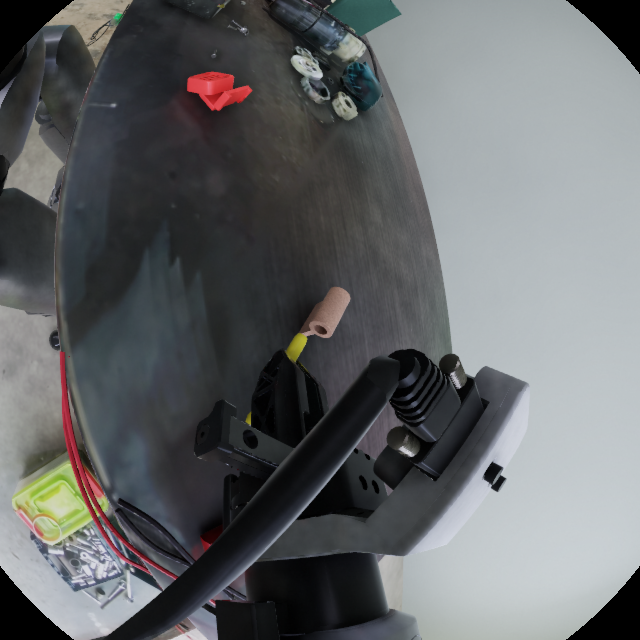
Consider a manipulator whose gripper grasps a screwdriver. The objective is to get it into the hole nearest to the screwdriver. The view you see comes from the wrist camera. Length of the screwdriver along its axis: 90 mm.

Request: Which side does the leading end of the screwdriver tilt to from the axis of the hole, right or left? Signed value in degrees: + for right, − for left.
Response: 0

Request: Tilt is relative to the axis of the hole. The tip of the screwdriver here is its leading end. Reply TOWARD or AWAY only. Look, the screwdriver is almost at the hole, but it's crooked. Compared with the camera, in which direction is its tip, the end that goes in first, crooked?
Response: TOWARD

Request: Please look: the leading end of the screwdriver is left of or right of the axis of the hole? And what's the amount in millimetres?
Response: left, 7.7 mm

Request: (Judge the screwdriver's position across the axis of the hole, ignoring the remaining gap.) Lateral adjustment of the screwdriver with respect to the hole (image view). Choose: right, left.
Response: Right

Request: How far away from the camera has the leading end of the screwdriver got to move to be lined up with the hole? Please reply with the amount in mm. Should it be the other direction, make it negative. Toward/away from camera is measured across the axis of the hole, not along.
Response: 3.5

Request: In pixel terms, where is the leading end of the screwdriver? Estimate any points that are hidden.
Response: [302, 336]

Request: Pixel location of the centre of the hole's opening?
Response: [320, 329]

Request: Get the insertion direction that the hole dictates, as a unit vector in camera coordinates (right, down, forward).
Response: [0.42, -0.73, 0.55]

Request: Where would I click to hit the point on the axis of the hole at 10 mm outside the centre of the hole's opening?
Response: [313, 341]

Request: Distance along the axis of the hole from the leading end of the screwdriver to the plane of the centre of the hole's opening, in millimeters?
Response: 12.5 mm

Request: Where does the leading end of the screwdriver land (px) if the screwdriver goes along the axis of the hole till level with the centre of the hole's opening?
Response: [311, 321]
